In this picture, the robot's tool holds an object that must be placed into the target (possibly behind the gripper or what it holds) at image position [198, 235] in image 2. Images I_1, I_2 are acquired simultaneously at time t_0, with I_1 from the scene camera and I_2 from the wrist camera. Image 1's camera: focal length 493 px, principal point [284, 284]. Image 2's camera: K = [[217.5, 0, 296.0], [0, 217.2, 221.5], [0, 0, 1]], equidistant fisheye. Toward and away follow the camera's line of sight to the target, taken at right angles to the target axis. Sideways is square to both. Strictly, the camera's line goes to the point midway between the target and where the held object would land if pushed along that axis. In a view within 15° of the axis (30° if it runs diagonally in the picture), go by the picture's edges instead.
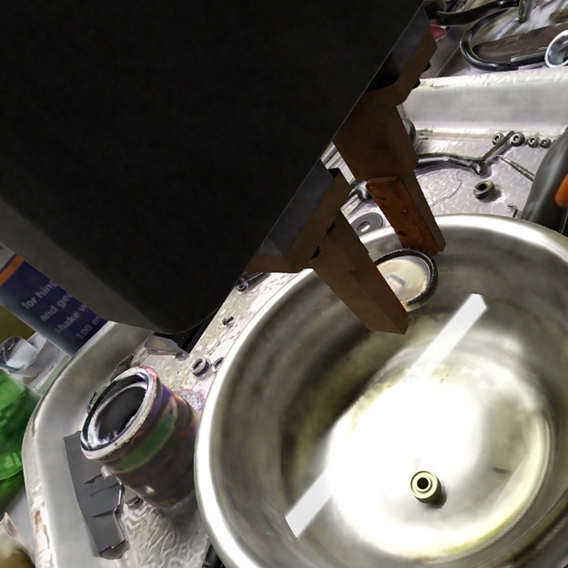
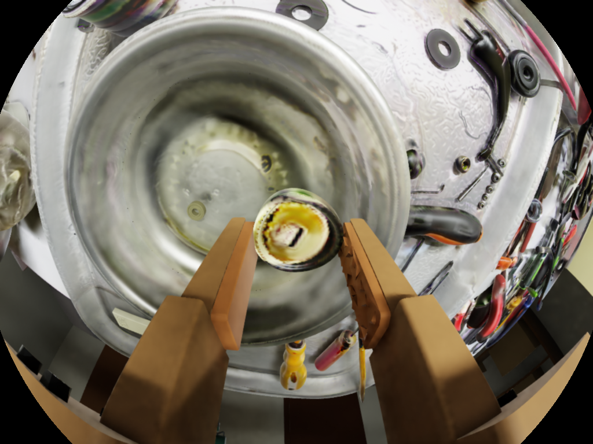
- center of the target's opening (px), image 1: [373, 370]
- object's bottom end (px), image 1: [398, 285]
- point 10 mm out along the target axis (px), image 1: [359, 351]
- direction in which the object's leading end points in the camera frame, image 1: [0.44, 0.62, 0.65]
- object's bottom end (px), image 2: [295, 230]
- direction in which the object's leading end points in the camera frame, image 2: [-0.02, -0.59, 0.81]
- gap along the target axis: 3.5 mm
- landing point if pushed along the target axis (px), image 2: [294, 224]
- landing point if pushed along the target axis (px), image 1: [402, 291]
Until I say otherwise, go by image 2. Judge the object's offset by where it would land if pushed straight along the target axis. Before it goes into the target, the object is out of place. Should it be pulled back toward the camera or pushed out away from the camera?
Pushed out
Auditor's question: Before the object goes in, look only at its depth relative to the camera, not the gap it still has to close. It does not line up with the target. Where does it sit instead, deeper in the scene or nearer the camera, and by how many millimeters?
Nearer the camera, 15.7 mm
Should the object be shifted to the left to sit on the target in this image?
Yes
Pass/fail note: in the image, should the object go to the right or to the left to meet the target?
To the left
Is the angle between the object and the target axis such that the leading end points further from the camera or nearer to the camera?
nearer
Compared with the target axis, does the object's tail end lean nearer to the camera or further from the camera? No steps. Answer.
further
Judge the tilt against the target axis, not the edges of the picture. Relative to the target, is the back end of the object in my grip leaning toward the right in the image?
Yes
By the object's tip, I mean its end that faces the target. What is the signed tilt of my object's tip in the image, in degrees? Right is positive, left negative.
-2°
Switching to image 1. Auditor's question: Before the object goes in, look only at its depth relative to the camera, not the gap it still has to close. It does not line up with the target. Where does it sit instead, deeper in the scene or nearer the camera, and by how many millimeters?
Deeper in the scene, 23.3 mm
